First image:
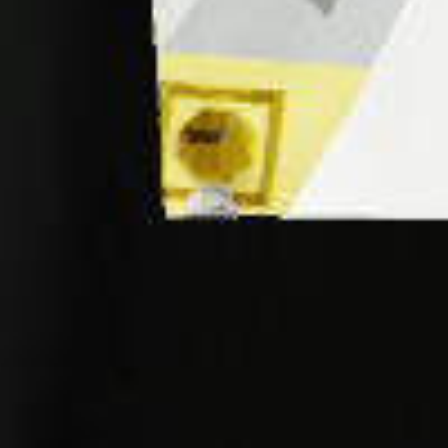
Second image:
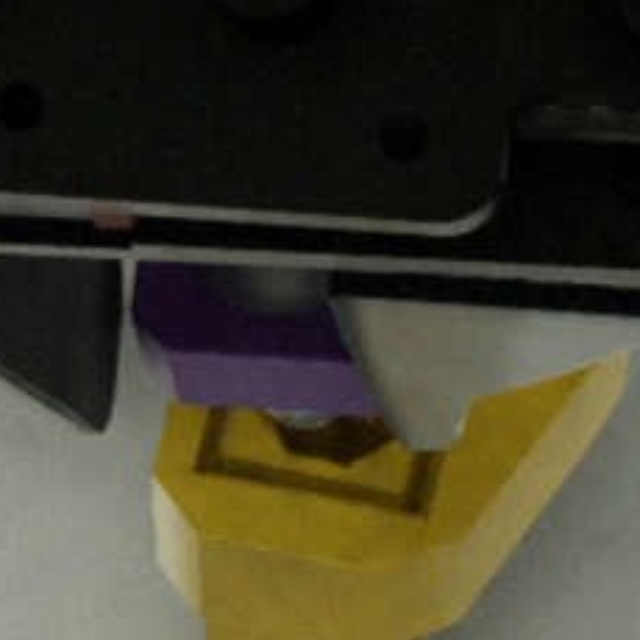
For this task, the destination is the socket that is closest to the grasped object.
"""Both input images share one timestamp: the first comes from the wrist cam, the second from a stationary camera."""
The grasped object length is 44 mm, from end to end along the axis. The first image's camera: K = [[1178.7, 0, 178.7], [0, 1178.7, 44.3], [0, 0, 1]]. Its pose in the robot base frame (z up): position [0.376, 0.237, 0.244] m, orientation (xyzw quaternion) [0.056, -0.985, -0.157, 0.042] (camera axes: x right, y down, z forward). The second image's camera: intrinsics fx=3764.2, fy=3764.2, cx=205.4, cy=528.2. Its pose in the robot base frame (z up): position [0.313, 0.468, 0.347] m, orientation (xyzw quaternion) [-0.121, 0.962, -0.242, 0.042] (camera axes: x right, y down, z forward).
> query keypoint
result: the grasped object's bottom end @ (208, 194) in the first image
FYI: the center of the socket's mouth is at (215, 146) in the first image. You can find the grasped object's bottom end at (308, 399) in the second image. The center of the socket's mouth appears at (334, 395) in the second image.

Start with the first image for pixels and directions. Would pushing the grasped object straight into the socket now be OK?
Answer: Not yet. Tilt the grasped object's back end 4° to the right and 8° toward the viewer, pivoting on its leading end. Move the grasped object 2.7 mm to the right and 4.5 mm toward the viewer. Then slide it straight in.
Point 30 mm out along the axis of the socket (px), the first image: (236, 233)
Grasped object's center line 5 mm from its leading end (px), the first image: (210, 213)
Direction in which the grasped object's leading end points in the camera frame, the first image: [-0.02, -0.45, 0.89]
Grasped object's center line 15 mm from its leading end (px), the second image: (297, 328)
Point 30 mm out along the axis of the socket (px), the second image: (338, 201)
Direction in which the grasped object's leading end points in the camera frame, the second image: [0.09, 0.35, 0.93]
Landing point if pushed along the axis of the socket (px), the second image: (308, 443)
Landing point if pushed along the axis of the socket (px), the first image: (204, 174)
